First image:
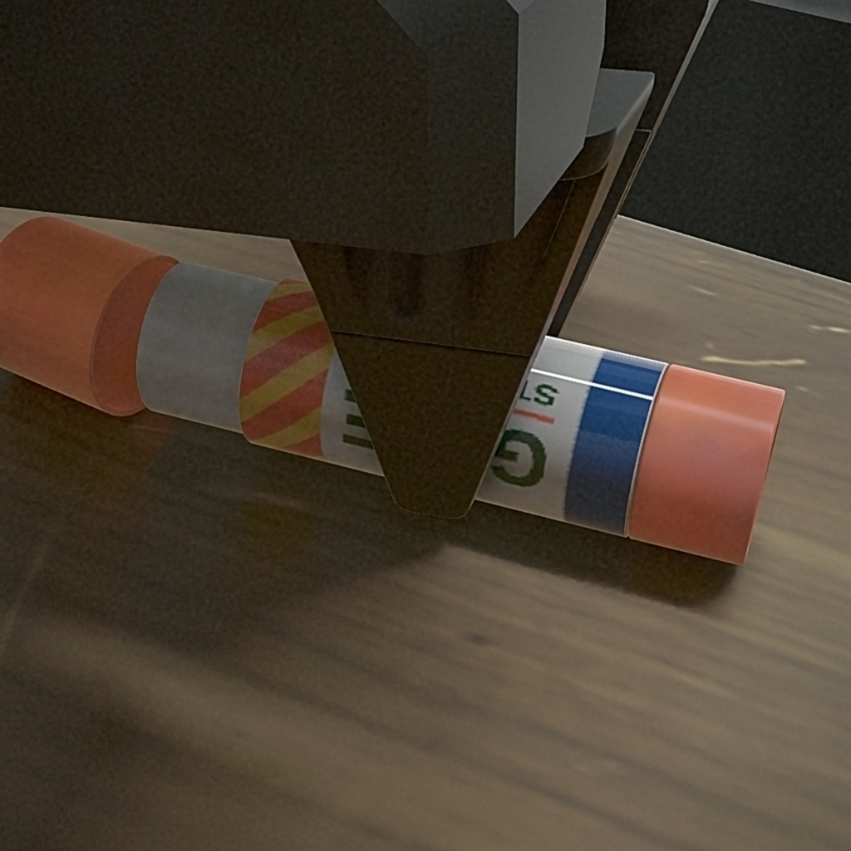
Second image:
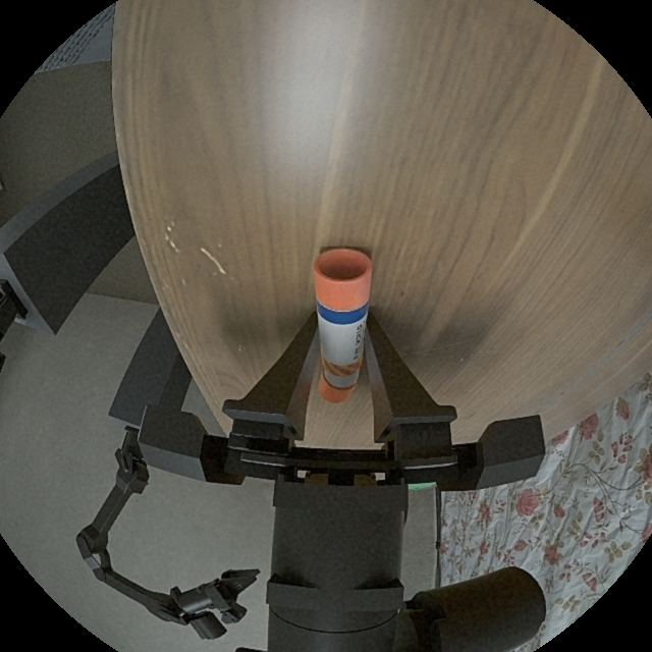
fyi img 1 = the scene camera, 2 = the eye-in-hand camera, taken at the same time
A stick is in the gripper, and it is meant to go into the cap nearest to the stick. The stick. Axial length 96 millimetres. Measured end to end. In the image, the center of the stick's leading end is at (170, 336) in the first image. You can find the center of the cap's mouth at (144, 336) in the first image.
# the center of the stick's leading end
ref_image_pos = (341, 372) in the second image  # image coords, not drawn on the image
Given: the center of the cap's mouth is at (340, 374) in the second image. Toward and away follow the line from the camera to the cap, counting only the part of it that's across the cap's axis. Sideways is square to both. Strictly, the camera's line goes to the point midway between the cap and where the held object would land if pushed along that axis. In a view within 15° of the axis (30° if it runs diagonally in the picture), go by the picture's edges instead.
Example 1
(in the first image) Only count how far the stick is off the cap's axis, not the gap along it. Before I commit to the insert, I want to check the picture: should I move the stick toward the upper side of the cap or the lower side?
Move it toward the lower side in the picture.
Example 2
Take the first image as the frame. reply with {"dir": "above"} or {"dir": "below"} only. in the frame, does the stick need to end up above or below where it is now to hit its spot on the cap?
{"dir": "below"}
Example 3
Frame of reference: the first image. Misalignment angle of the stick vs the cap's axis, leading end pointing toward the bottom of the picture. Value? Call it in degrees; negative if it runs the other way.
+7
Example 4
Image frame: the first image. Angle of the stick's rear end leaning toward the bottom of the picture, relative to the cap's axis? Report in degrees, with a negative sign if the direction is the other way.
-7
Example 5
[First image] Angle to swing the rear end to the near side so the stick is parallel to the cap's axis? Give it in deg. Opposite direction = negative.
+10
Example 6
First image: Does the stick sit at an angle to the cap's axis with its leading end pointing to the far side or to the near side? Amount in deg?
Near side, 10 deg
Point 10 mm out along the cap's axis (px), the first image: (194, 356)
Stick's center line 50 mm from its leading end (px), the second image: (342, 328)
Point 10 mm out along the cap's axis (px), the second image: (343, 367)
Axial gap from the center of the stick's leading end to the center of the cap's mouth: 5.0 mm
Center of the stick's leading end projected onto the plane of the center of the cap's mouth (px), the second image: (340, 375)
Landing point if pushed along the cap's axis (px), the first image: (146, 327)
